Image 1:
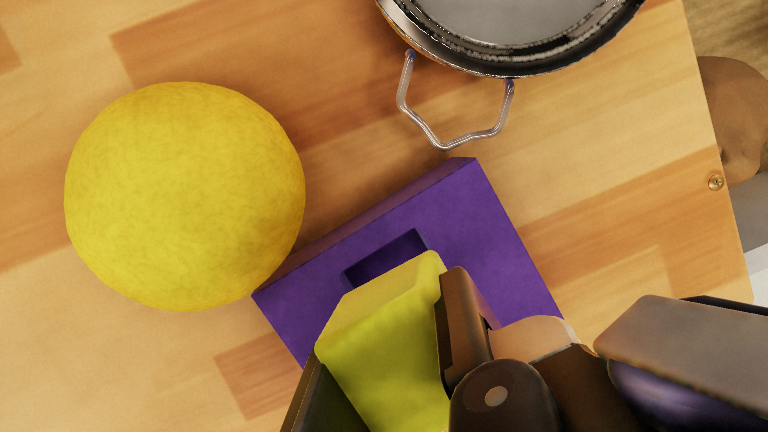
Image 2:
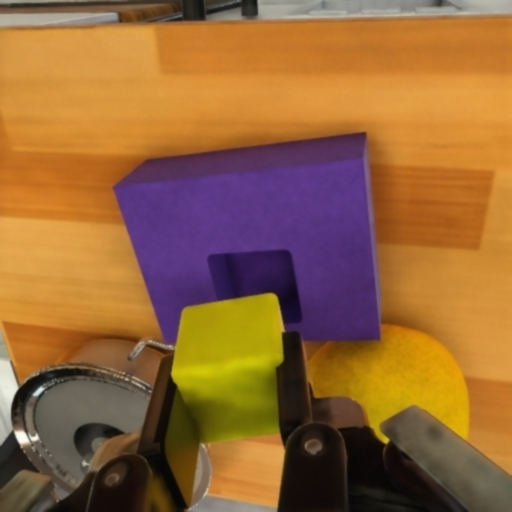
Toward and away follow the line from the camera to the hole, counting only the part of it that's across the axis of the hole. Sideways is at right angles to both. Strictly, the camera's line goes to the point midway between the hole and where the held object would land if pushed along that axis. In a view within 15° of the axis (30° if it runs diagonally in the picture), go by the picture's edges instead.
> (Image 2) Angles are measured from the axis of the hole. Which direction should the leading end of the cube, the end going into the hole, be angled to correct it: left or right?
right
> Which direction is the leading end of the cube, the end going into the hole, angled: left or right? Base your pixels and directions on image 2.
left
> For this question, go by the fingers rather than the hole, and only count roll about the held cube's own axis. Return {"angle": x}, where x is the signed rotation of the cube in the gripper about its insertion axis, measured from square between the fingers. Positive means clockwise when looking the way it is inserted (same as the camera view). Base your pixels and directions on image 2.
{"angle": 2.2}
